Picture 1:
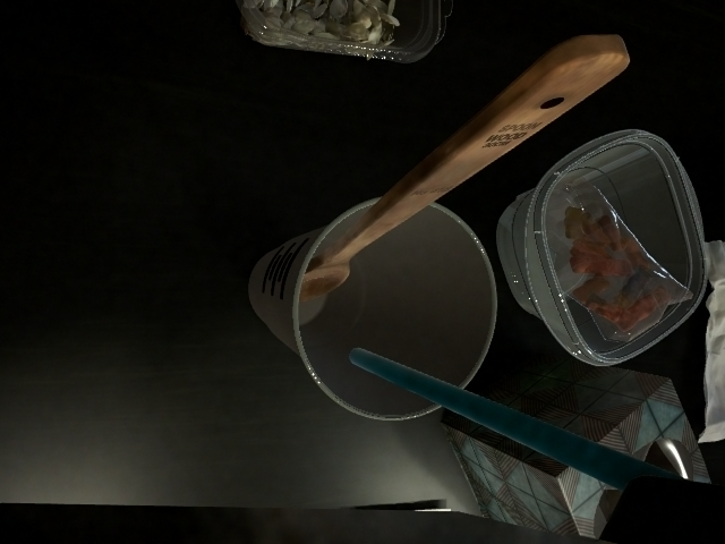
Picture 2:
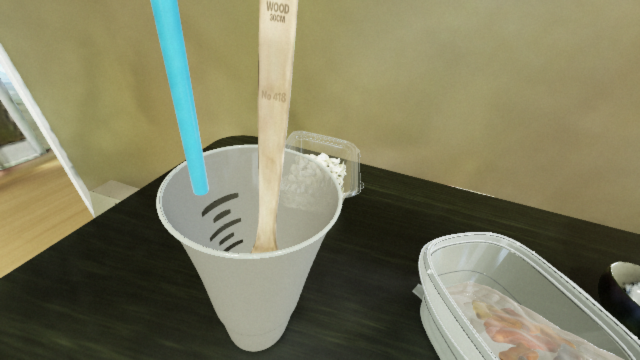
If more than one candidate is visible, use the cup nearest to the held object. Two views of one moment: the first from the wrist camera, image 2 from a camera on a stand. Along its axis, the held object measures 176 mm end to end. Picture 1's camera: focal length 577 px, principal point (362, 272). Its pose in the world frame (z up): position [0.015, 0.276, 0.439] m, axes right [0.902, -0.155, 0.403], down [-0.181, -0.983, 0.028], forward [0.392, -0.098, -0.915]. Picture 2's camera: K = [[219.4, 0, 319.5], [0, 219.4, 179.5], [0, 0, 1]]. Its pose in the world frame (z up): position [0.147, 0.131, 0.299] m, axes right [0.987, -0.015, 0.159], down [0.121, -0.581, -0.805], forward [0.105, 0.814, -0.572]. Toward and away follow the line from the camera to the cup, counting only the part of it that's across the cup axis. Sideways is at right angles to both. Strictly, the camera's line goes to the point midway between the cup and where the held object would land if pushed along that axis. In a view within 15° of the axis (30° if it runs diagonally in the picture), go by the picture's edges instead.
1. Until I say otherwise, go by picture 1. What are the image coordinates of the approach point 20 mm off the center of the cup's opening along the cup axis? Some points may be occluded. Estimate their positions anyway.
(427, 312)
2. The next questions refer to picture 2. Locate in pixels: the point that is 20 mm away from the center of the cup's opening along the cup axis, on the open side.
(258, 153)
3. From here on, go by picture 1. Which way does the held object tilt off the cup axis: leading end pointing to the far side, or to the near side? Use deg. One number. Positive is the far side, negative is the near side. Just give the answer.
-1
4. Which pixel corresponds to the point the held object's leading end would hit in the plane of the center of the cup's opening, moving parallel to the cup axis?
(354, 355)
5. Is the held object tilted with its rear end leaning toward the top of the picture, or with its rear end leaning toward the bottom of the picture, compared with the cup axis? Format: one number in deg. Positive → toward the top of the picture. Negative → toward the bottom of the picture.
-1
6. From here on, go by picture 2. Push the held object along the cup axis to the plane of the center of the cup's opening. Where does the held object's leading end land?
(202, 194)
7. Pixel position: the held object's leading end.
(201, 191)
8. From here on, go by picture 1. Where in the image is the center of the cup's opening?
(403, 308)
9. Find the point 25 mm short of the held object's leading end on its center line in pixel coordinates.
(383, 367)
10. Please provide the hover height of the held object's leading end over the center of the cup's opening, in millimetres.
1.8
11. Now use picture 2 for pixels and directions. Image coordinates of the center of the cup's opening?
(258, 183)
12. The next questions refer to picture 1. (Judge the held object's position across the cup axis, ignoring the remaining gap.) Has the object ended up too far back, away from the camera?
No
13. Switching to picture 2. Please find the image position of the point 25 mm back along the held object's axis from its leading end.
(193, 148)
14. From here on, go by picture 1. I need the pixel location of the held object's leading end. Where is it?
(356, 355)
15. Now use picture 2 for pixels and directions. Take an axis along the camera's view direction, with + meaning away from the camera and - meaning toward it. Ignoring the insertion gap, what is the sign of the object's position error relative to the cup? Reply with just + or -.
-
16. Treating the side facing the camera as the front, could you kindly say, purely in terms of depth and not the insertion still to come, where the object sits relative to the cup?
In front of it
